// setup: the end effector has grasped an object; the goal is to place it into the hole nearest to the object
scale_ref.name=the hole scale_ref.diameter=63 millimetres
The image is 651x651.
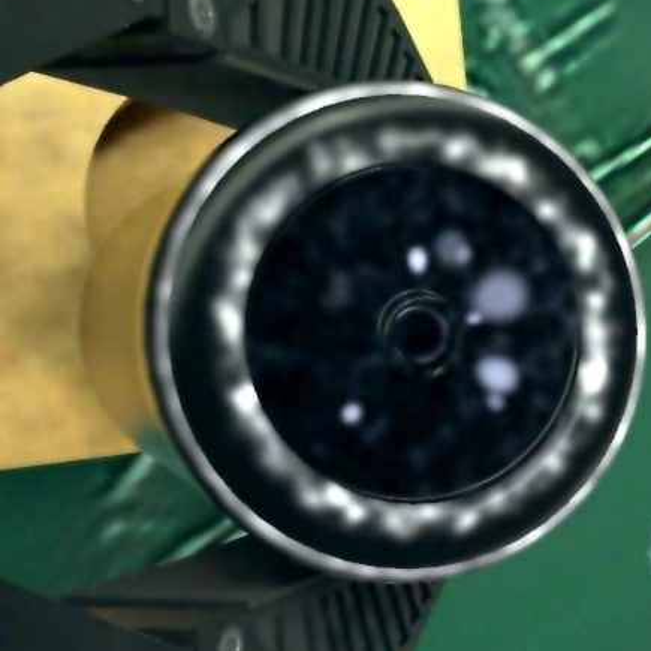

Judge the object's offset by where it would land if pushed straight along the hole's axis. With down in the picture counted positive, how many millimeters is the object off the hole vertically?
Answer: 22.5 mm
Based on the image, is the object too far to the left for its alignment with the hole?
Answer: Yes
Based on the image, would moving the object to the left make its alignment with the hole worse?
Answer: Yes
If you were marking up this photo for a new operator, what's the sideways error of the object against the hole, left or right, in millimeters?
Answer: Left, 3.5 mm
